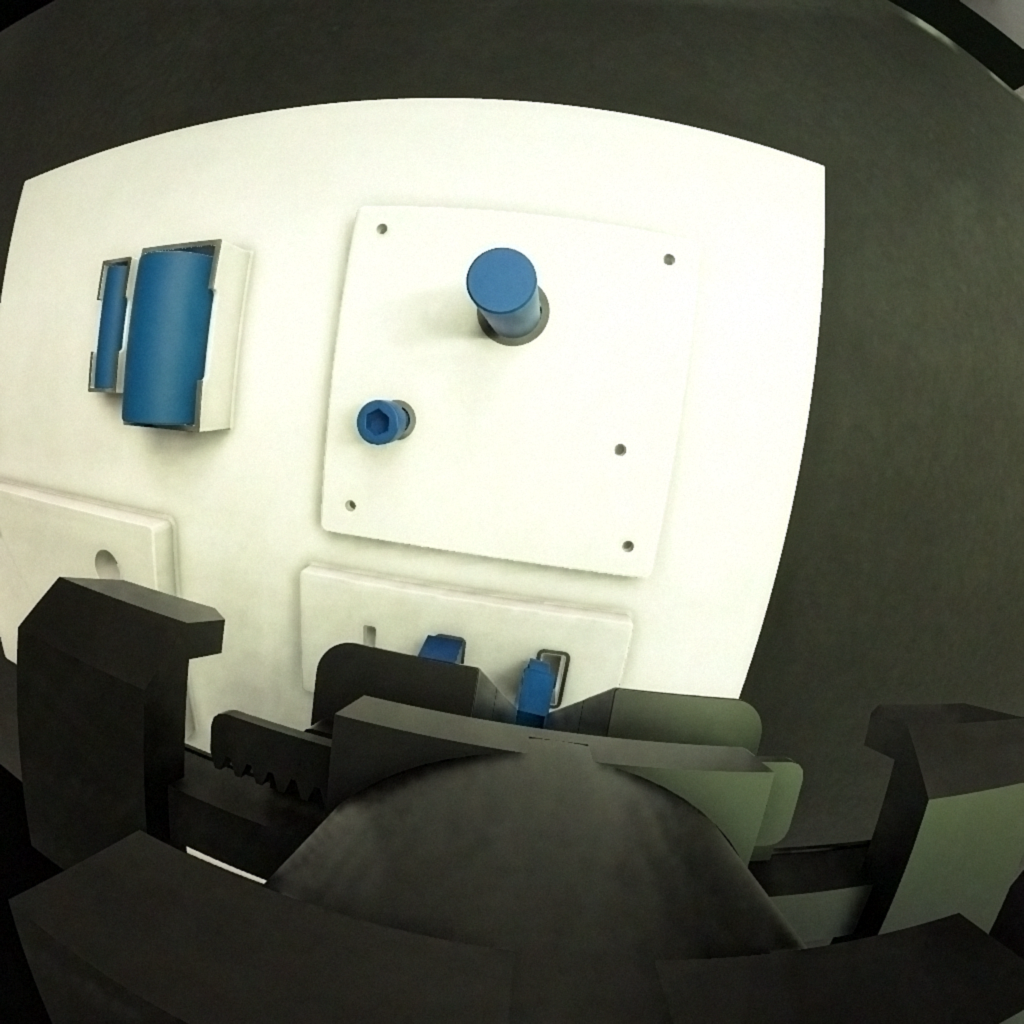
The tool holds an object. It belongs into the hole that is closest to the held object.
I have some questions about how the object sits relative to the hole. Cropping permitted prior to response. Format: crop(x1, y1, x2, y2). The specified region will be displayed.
crop(480, 610, 620, 750)
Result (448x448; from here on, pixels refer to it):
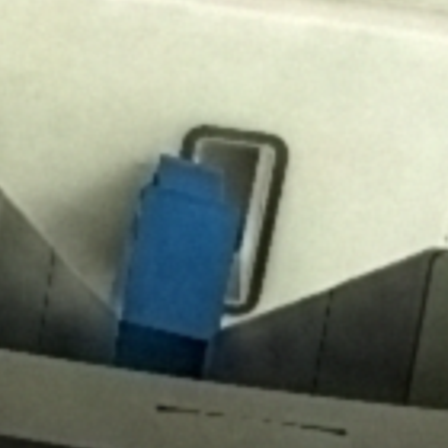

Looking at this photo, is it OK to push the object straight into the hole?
Not yet. Turn the object 7 deg counterclockwise, as seen from its tail end. Shift the object 5.5 mm right. Then push it straight in.

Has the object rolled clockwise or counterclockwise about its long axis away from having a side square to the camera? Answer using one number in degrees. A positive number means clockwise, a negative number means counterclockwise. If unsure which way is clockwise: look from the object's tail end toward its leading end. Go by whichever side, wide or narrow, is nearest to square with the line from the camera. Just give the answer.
10

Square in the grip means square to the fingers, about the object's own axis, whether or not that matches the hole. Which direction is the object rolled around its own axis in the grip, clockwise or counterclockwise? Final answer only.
clockwise

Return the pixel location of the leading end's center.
x=169, y=232

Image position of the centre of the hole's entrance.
x=221, y=223

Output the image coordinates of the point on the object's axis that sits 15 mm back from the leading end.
x=161, y=309

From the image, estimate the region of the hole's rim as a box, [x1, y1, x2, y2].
[173, 140, 271, 302]

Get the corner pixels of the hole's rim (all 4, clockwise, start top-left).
x=200, y=140, x=271, y=149, x=241, y=302, x=173, y=294

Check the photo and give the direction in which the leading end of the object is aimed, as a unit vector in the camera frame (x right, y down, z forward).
[0.09, -0.21, 0.97]

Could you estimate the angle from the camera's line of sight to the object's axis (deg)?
31

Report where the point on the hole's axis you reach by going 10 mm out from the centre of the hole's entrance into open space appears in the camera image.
x=221, y=272

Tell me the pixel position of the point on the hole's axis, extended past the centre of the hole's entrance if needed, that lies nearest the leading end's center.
x=221, y=237

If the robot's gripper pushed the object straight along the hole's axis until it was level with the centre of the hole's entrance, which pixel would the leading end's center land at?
x=170, y=219
